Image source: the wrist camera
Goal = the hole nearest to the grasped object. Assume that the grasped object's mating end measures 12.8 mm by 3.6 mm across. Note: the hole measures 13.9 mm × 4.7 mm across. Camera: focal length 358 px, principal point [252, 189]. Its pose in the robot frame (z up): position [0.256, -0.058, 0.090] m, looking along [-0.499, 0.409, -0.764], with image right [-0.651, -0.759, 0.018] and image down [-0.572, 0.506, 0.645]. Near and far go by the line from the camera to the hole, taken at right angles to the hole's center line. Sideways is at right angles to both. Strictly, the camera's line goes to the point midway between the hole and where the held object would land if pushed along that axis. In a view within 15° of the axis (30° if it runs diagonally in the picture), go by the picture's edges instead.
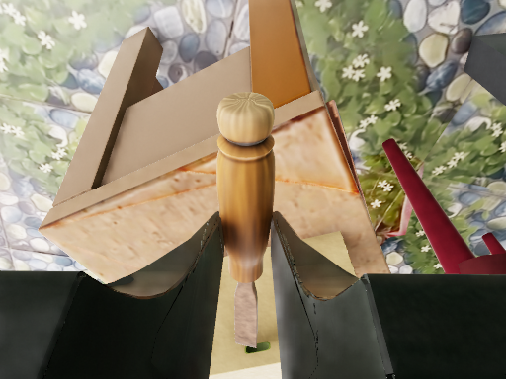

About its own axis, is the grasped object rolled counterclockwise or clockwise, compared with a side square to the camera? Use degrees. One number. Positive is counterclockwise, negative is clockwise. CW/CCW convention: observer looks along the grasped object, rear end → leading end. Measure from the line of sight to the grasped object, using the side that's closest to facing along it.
-14
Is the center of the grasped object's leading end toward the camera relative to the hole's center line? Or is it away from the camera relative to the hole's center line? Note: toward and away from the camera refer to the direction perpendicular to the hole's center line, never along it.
Away
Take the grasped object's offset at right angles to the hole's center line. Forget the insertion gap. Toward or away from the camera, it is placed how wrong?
Too far away from the camera
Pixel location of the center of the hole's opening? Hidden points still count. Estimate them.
[257, 347]
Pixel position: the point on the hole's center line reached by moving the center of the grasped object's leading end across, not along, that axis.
[255, 344]
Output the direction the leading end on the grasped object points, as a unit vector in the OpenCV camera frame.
[-0.02, 0.77, 0.64]
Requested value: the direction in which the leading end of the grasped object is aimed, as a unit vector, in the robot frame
[-0.75, 0.66, 0.01]
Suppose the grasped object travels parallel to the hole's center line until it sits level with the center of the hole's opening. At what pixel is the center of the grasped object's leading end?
[247, 348]
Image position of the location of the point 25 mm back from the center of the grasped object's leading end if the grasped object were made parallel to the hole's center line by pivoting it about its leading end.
[233, 324]
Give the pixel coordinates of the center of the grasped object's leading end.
[246, 345]
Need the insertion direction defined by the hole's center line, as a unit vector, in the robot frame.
[-0.90, 0.44, 0.00]
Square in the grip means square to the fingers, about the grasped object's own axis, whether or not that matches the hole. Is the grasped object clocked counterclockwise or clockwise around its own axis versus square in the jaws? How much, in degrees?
Clockwise, 12 degrees
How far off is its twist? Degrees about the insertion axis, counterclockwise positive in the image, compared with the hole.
-17
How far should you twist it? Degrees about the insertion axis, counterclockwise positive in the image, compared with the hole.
+17
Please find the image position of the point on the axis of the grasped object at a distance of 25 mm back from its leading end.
[246, 323]
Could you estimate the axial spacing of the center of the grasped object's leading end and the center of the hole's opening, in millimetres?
4.2 mm
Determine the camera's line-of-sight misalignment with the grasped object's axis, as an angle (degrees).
27 degrees
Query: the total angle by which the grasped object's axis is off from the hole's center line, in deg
16 degrees
